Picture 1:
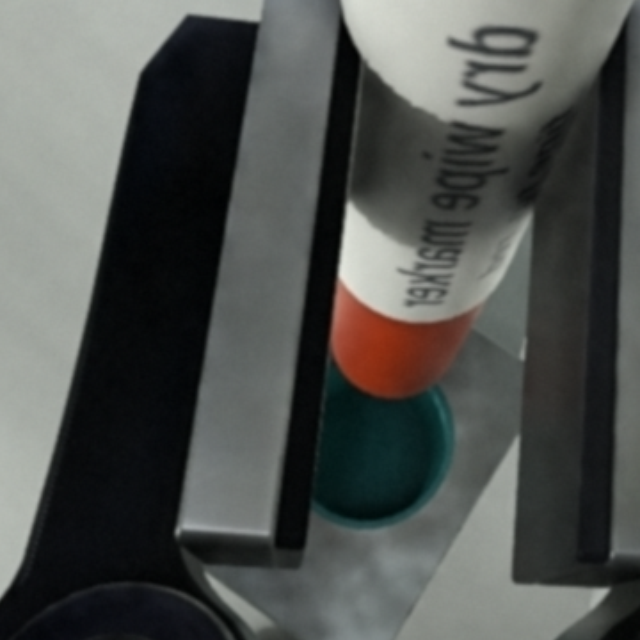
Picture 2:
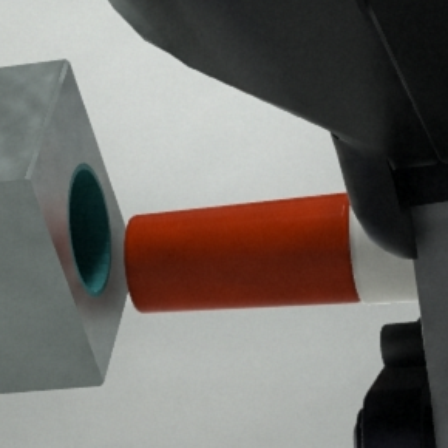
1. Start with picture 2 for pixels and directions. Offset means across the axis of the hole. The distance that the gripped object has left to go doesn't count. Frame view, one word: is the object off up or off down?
down

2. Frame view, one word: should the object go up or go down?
up

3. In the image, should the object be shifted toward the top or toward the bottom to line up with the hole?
Toward the top

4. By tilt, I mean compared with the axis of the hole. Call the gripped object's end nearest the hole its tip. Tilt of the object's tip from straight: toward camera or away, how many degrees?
Toward, 3.4°

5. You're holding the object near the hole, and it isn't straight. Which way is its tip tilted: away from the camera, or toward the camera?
toward

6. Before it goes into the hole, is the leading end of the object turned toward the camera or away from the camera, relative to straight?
toward

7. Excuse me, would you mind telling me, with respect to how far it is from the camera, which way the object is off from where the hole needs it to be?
Too far from the camera
